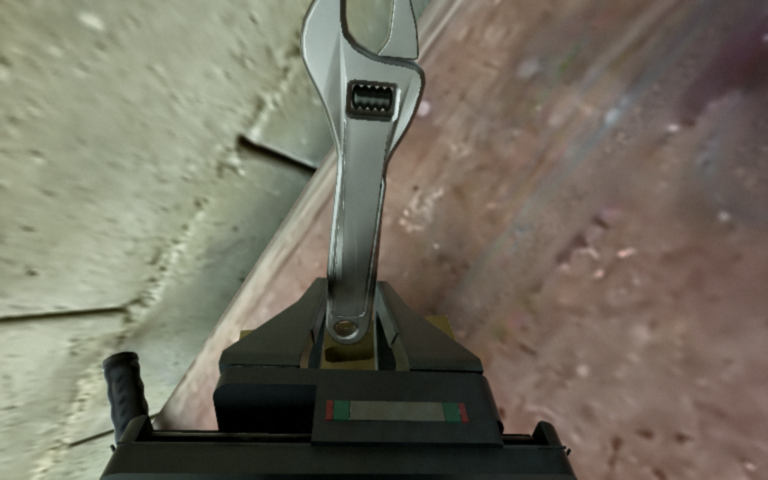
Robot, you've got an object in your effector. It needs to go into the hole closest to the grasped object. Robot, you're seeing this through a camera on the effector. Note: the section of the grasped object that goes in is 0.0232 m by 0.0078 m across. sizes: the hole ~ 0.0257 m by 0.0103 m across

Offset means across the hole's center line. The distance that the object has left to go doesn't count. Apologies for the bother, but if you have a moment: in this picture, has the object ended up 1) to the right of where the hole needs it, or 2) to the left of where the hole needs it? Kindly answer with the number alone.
2
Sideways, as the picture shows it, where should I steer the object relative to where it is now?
Further right
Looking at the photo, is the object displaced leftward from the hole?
Yes
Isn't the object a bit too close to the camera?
No
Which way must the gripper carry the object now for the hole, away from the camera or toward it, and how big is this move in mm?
Toward the camera, 5 mm.
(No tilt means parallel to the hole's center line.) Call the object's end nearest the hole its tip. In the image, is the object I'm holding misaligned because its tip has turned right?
No
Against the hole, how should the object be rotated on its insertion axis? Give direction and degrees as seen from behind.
Anticlockwise 5°
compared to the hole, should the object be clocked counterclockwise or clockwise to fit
counterclockwise
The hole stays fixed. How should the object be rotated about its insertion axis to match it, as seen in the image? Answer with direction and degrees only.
counterclockwise 5 degrees
